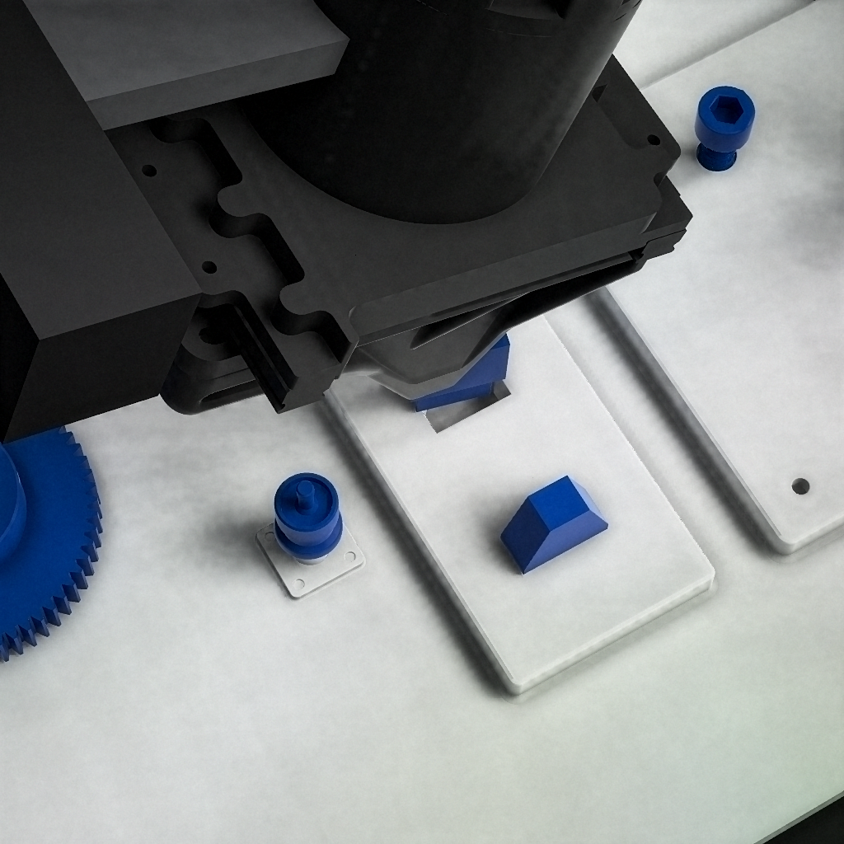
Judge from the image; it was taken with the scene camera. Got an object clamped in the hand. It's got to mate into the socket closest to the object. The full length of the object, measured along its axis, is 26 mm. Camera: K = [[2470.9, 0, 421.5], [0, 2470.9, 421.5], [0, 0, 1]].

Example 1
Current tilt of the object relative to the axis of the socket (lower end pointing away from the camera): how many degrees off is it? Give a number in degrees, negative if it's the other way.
0
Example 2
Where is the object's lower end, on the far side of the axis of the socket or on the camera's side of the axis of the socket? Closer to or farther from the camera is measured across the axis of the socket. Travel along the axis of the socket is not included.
far side
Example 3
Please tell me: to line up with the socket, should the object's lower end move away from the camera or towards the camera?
towards
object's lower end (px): (448, 387)
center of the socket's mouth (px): (462, 395)
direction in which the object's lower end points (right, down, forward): [-0.03, 0.42, 0.91]
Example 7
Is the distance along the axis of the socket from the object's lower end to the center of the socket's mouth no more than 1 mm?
yes
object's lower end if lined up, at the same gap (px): (462, 393)
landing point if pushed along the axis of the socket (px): (448, 388)
